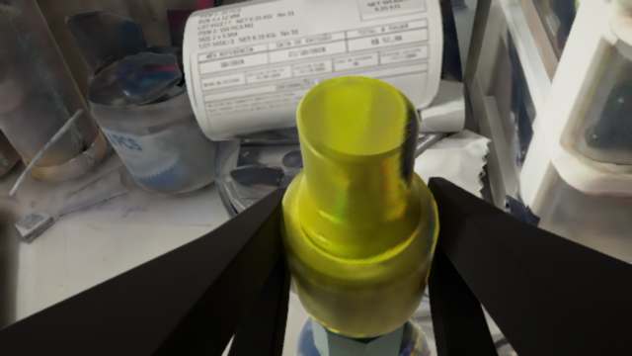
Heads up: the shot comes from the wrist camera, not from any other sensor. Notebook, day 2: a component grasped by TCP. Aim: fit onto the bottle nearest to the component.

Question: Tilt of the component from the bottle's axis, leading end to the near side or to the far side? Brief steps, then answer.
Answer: Leading end at x=358, y=272
30 mm back along its center line: x=357, y=192
If it were straight, that would be at x=358, y=175
The difference has a component of 16.3 px to the near side
At about 4.35 px/mm, that's 16.3 / 4.35 = 3.7 mm
Its tail end leans asin(3.7 / 30) = 7° that way, so its leading end points to the far side
Answer: Far side

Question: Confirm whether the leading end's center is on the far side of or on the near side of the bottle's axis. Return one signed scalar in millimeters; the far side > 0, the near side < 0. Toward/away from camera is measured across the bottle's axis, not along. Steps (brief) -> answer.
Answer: Leading end at x=358, y=272, bottle at x=358, y=296
Gap along the axis ≈ 13.5 mm
Pushed straight on, it lands at x=358, y=304
Its miss has a component of 8.5 px to the near side
Scale that way ≈ 3.8 px/mm
Offset = 8.5 / 3.8 = 2.2 mm
Answer: -2.2

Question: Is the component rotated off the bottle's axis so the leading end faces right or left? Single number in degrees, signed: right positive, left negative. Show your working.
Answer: Leading end at x=358, y=272
30 mm back along its center line: x=357, y=192
If it were straight, that would be at x=358, y=175
The difference has a component of 0.6 px left
At about 5.95 px/mm, that's 0.6 / 5.95 = 0.1 mm
Its tail end leans asin(0.1 / 30) = 0° that way
Answer: 0

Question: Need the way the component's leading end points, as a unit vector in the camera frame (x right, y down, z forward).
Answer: [0.07, 0.59, 0.80]
